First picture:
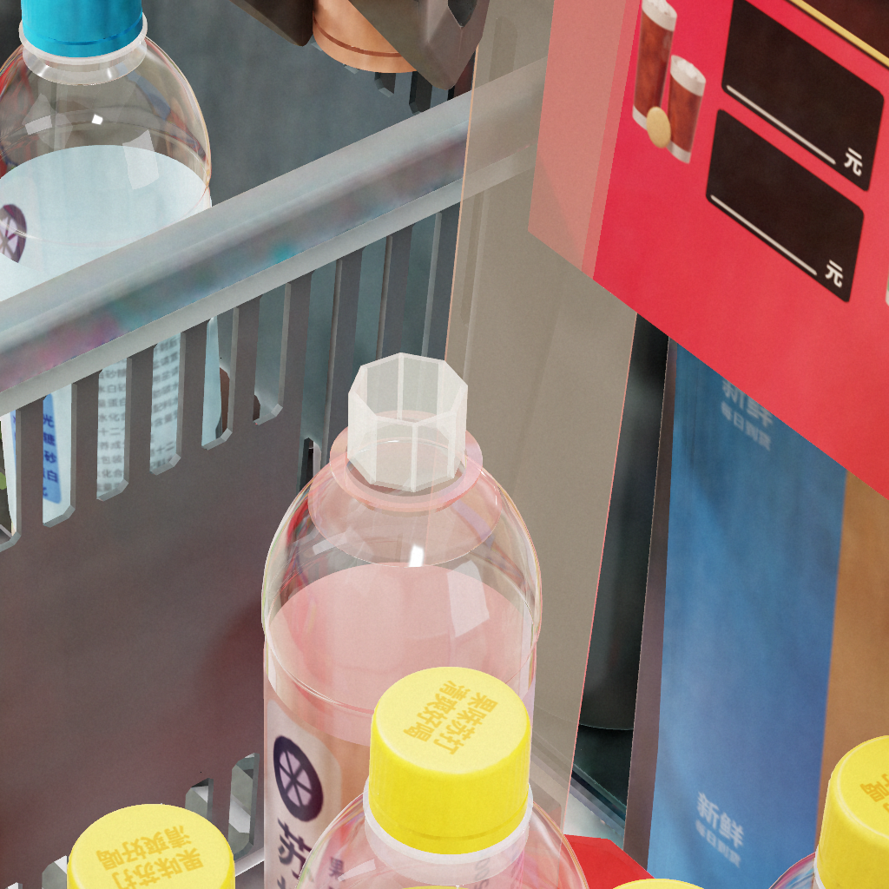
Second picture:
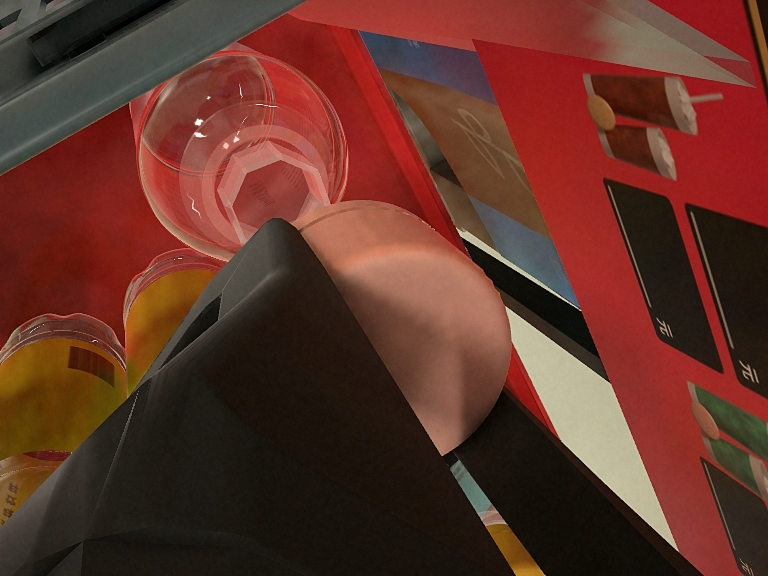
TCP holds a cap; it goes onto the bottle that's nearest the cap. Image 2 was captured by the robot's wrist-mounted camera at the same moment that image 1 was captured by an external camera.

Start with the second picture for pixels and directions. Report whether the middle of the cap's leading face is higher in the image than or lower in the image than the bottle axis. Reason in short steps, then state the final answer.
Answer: Leading end at (356, 306), bottle at (279, 206)
Gap along the axis ≈ 83.1 mm
Pushed straight on, it lands at (260, 179)
Its miss has a component of 27.8 px toward the top of the picture
Scale that way ≈ 4.33 px/mm
Offset = 27.8 / 4.33 = 6.4 mm
=> higher
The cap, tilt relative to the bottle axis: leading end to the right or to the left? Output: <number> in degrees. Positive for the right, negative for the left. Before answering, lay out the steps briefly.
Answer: Leading end at (356, 306)
20 mm back along its center line: (399, 366)
If it were straight, that would be at (401, 366)
The difference has a component of 1.4 px to the left
At about 8.38 px/mm, that's 1.4 / 8.38 = 0.2 mm
Its tail end leans asin(0.2 / 20) = 1° that way, so its leading end points to the right
=> 1
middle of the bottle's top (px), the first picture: (408, 389)
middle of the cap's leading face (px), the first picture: (390, 29)
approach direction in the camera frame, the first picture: [-0.03, 0.77, 0.64]
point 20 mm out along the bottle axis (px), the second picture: (296, 229)
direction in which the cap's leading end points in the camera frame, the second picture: [-0.28, -0.32, 0.91]
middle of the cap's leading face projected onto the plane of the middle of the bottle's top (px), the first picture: (382, 372)
